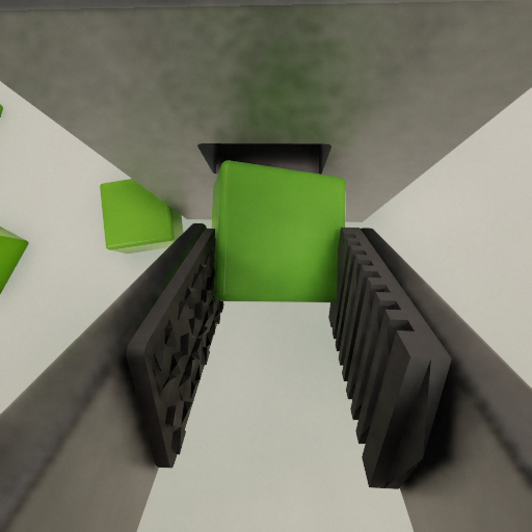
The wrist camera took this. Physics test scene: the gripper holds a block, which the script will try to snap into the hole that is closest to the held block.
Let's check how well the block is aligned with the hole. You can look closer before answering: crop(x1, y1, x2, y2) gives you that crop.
crop(150, 50, 480, 380)
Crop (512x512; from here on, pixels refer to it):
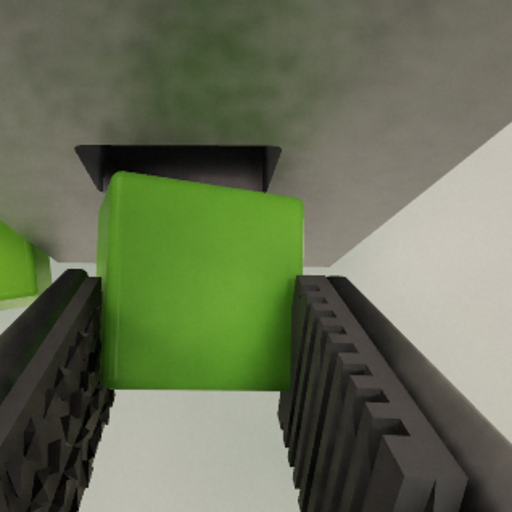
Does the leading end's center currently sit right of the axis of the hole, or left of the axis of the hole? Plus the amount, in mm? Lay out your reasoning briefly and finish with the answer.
Leading end at [197, 201], hole at [179, 172]
Gap along the axis ≈ 4.9 mm
Pushed straight in, it lands at [198, 170]
Its miss has a component of 18.7 px right
Scale that way ≈ 6.35 px/mm
Offset = 18.7 / 6.35 = 2.9 mm
Final answer: Right, 2.9 mm
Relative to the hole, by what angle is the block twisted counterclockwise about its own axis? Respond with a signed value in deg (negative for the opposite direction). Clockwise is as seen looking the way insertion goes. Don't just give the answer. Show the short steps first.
Across its leading end, its midline runs from [104, 188] to [280, 212]
Matched to the hole, that would run from [105, 199] to [291, 202]
So it's rolled about 19° clockwise
Final answer: -19
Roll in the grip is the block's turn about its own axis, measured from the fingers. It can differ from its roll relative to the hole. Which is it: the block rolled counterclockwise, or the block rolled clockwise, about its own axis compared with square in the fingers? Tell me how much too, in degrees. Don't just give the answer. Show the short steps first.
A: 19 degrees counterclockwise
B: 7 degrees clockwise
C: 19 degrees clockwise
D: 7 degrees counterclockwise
Across its leading end, its midline runs from [104, 188] to [280, 212]
Square in the fingers, that would run from [105, 199] to [290, 203]
So it's rolled about 19° clockwise
Final answer: C
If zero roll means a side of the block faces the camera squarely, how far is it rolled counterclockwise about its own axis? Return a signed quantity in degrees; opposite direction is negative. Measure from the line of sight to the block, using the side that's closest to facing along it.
-18
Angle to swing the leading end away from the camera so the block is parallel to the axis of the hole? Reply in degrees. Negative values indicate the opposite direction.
1
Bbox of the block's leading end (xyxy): [98, 165, 308, 226]
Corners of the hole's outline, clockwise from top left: [71, 144], [283, 145], [265, 194], [99, 192]
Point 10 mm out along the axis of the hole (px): [177, 234]
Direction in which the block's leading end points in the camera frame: [0.03, -1.00, 0.05]
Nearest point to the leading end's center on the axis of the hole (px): [178, 202]
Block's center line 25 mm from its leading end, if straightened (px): [193, 361]
